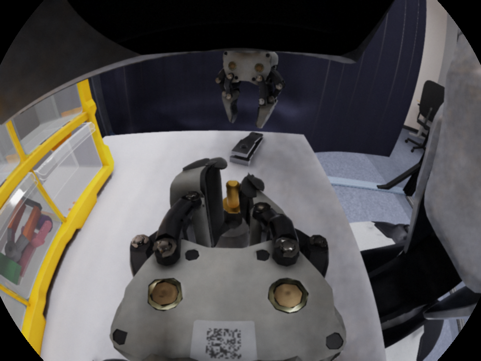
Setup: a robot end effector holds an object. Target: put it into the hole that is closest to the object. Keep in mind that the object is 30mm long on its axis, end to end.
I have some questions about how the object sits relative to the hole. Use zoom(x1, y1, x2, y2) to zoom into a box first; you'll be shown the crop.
zoom(180, 150, 280, 250)
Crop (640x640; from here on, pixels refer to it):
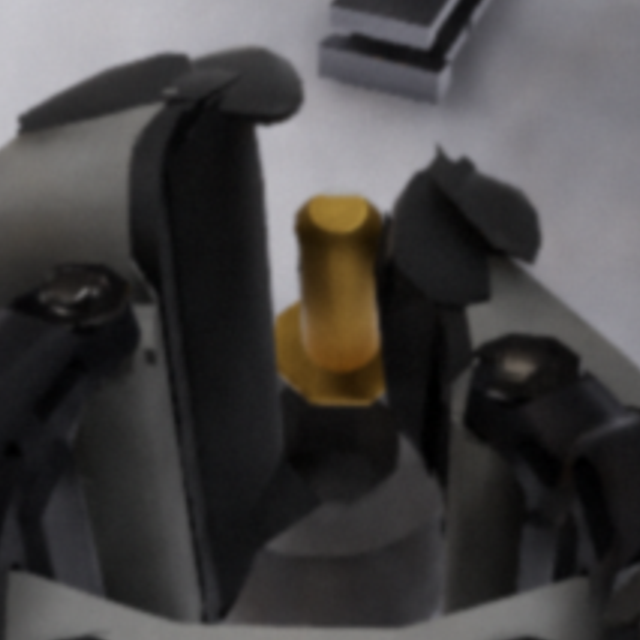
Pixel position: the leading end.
(341, 348)
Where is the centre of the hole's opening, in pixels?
(323, 439)
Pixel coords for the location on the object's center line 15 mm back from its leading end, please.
(339, 283)
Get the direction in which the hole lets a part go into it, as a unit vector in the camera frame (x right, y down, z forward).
[-0.03, 0.76, 0.65]
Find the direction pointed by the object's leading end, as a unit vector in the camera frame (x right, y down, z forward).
[-0.02, 0.64, 0.77]
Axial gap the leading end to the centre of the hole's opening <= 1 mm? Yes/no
No
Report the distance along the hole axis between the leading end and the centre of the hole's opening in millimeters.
19.6 mm
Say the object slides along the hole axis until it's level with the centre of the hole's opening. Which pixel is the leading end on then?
(341, 438)
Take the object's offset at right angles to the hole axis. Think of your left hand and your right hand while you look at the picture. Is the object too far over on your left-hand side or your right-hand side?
It's too far over on the right-hand side.
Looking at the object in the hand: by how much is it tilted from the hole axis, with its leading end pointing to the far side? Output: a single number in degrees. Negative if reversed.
10
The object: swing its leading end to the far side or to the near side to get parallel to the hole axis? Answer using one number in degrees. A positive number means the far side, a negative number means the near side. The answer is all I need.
-10
